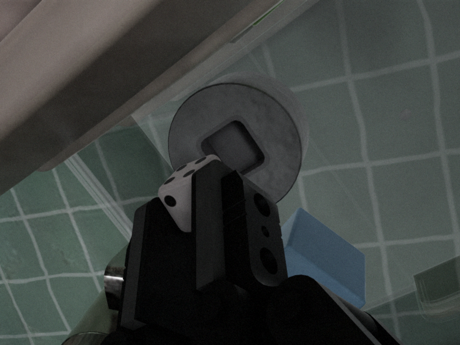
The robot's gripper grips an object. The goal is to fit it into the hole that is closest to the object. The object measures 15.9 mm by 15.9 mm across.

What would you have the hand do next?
Tilt the object's back end 8° to the right and 10° toward the top of the picture, pivoting on its leading end. Roll it 7° anticlockwise, as seen from its back end. Move the object 1.1 mm to the left and 1.5 mm toward the bottom of the picture. Then push it straight in.
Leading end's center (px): [210, 179]
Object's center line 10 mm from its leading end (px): [196, 197]
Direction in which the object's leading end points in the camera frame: [0.38, -0.49, 0.79]
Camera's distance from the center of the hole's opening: 17.4 cm
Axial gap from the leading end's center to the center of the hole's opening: 30.9 mm
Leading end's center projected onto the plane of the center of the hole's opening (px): [235, 148]
